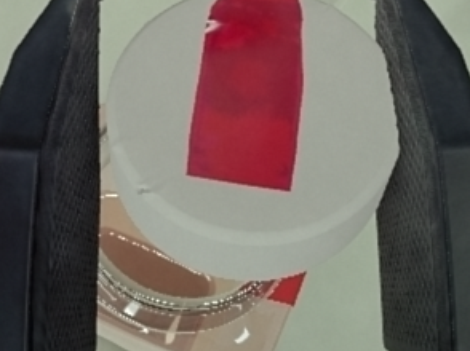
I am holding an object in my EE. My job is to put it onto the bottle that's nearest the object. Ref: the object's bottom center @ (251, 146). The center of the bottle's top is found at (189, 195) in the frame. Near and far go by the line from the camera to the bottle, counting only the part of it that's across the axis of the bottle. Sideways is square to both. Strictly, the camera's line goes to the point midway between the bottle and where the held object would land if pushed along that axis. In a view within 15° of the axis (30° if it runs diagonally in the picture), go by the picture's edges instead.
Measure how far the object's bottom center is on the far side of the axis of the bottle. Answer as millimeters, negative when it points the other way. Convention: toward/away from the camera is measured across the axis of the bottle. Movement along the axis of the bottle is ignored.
8
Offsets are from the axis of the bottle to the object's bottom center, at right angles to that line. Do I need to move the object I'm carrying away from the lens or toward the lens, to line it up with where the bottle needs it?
I need to move it toward the lens.
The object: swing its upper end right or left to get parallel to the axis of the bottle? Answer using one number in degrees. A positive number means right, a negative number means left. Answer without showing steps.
11
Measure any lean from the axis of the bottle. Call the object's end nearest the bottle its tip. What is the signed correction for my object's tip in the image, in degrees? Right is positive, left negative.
-11°
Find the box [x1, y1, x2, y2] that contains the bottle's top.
[73, 91, 300, 308]
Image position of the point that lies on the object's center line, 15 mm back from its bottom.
(257, 94)
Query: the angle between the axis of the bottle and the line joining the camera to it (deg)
17 deg
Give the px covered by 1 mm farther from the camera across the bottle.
6.1
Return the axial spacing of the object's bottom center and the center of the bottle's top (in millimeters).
10 mm
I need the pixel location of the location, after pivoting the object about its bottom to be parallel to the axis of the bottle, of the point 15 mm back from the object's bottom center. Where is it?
(278, 104)
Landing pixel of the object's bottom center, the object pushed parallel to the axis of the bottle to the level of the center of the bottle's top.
(237, 167)
